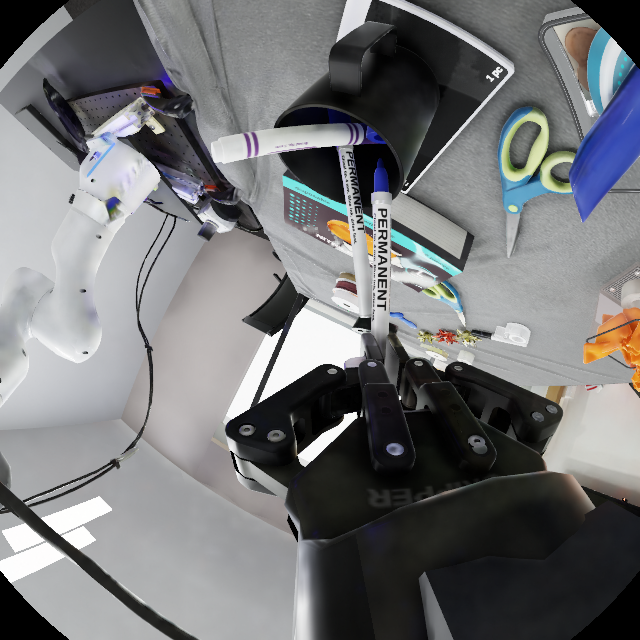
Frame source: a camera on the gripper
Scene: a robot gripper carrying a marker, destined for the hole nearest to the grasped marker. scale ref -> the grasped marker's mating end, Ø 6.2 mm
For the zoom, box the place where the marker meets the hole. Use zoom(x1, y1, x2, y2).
zoom(330, 90, 430, 190)
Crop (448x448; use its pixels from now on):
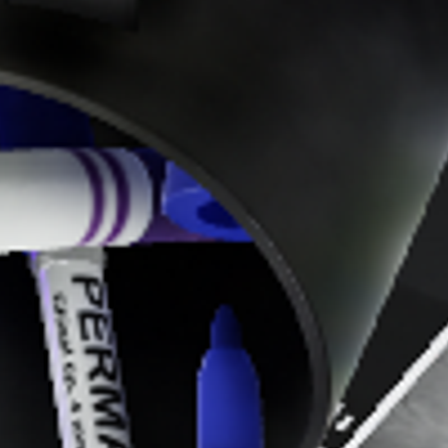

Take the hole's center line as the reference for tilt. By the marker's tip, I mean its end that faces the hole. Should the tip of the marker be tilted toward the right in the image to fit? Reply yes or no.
yes

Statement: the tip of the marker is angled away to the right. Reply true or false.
false
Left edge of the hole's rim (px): [197, 212]
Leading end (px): [224, 306]
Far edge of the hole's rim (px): [231, 229]
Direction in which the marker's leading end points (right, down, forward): [0.00, -0.98, -0.19]
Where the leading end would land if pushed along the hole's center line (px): [230, 208]
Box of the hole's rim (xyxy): [197, 201, 267, 229]
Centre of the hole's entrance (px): [232, 215]
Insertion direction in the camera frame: [0.09, -0.97, -0.24]

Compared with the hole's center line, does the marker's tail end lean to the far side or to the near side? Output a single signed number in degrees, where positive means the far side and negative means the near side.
-2
